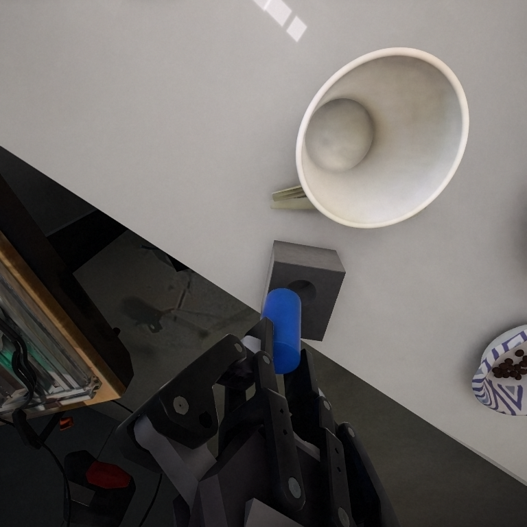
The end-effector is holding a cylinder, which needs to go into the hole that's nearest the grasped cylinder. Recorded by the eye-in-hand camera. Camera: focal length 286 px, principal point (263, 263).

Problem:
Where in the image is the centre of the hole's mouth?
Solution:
(300, 293)
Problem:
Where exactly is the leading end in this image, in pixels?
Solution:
(282, 302)
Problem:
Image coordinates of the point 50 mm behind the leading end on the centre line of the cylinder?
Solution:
(278, 348)
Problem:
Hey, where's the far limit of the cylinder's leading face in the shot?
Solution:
(284, 317)
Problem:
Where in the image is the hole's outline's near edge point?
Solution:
(299, 279)
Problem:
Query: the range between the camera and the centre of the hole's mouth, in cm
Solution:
27.5 cm
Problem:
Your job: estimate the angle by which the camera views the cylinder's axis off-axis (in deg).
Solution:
37.1°
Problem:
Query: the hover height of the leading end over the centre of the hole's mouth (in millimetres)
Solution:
35 mm
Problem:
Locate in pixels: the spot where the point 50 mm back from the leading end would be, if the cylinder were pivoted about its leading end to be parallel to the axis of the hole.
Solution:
(284, 346)
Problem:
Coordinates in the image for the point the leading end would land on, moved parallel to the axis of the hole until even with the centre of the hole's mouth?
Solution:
(281, 281)
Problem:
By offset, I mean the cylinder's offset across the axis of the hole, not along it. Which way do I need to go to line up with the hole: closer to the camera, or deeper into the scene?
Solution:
Deeper into the scene.
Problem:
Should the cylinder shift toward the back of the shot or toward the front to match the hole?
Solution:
Toward the back
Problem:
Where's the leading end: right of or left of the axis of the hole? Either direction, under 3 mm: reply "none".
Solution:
Left
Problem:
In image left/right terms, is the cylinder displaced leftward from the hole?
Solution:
Yes
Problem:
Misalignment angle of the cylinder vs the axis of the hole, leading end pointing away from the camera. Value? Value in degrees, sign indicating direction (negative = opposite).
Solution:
-1.3
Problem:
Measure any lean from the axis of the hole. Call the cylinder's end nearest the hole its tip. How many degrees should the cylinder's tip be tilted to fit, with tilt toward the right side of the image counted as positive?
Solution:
-5.0°
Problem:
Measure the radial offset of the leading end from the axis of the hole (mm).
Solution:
22 mm
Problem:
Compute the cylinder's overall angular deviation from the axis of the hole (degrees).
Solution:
5.2°
